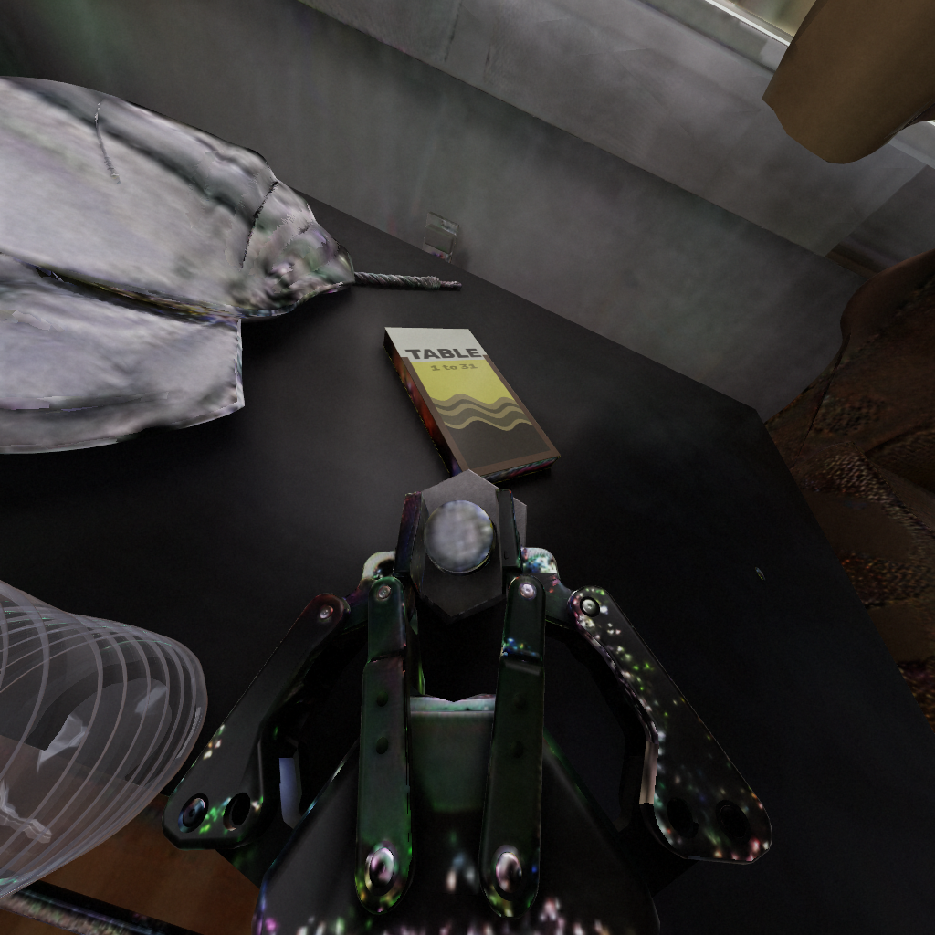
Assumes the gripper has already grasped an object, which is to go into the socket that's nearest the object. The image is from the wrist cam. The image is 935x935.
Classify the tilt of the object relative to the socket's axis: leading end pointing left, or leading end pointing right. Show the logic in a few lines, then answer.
Leading end at (461, 540)
10 mm back along its center line: (459, 537)
If it were straight, that would be at (457, 536)
The difference has a component of 2.0 px right
At about 2.23 px/mm, that's 2.0 / 2.23 = 0.9 mm
Its back end leans asin(0.9 / 10) = 5° that way, so its leading end points left
So: left
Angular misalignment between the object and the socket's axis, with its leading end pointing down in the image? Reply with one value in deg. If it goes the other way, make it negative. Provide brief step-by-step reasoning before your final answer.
Leading end at (461, 540)
10 mm back along its center line: (459, 537)
If it were straight, that would be at (457, 536)
The difference has a component of 0.8 px down in the image
At about 2.29 px/mm, that's 0.8 / 2.29 = 0.3 mm
Its back end leans asin(0.3 / 10) = 2° that way, so its leading end points up in the image
So: -2
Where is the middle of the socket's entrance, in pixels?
(460, 537)
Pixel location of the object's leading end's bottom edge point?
(461, 576)
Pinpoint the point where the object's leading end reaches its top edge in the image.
(461, 506)
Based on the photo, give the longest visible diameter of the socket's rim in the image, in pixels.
75
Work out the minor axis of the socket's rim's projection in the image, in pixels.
71
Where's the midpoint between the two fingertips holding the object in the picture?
(461, 502)
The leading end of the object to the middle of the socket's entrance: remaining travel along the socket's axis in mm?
Can't tell exactly when looking along the axis: roughly 0 to 6 mm. A side view would help.
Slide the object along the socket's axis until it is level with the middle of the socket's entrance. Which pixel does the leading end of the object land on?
(462, 541)
